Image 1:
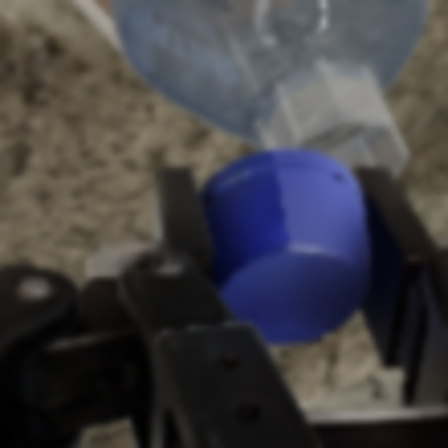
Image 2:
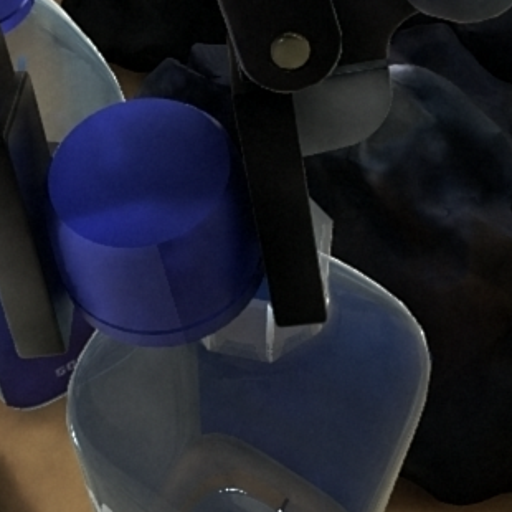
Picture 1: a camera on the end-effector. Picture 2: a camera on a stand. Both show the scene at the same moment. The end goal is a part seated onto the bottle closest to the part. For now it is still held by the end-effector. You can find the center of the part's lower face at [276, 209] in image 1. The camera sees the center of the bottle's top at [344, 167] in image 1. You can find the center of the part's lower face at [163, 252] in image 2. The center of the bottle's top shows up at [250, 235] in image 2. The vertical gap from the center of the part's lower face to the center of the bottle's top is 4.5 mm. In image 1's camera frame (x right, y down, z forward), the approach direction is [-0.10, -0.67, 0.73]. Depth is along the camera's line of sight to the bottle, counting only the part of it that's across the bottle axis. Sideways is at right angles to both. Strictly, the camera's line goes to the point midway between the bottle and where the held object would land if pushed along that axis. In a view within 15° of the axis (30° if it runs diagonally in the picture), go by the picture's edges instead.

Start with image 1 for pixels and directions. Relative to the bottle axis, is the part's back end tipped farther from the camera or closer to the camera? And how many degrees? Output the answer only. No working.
2° closer
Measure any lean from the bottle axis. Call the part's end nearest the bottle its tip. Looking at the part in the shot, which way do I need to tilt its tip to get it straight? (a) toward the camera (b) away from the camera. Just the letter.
a
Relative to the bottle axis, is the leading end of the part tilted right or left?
right
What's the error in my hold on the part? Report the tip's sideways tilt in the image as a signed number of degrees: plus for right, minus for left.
5°
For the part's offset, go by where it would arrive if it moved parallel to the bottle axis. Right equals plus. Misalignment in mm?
-14.5 mm
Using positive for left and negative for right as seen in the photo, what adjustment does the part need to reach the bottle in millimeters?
-14.5 mm
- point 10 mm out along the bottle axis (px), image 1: [359, 205]
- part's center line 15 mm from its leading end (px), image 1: [286, 271]
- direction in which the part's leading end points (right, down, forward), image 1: [0.00, -0.68, 0.74]
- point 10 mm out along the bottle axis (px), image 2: [250, 198]
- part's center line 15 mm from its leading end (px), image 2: [145, 196]
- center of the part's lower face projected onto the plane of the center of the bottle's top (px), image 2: [165, 268]
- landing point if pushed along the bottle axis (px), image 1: [270, 192]
